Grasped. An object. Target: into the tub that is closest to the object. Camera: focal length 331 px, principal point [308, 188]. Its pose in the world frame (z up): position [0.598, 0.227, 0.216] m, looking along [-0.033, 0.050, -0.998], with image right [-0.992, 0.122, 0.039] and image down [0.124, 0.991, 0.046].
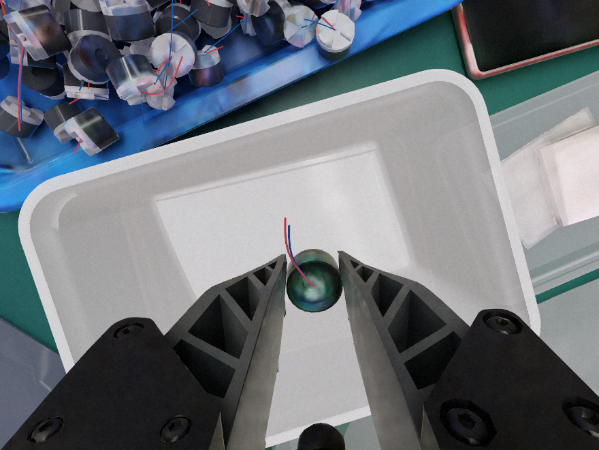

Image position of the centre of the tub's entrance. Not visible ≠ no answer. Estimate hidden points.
[289, 271]
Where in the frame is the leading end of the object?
[312, 272]
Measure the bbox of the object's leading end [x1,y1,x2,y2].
[286, 247, 338, 296]
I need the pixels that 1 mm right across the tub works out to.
2.5
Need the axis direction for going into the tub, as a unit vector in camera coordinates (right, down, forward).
[-0.04, -0.05, 1.00]
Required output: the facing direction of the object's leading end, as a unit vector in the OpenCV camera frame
[-0.04, -0.21, 0.98]
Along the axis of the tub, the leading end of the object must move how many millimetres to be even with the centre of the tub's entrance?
10.0 mm
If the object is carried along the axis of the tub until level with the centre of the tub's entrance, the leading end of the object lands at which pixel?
[311, 265]
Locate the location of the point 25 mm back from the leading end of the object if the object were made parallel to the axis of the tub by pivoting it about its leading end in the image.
[317, 297]
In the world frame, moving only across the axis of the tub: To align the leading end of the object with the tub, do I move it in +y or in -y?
+y
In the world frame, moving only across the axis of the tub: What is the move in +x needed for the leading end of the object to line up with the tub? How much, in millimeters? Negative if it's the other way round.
9.3
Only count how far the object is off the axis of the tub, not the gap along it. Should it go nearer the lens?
No
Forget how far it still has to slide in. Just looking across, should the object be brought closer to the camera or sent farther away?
farther away
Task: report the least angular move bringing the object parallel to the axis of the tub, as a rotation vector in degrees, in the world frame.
[9, -1, 0]
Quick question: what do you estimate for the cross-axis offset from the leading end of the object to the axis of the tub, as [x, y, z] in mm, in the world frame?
[9.3, 1.5, 0.0]
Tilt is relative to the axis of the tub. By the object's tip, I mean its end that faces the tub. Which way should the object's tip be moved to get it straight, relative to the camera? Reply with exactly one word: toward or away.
away
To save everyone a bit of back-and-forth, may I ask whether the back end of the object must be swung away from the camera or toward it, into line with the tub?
Toward
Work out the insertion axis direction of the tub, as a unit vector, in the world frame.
[0.00, 0.00, -1.00]
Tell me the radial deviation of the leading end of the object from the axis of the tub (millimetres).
9.4 mm
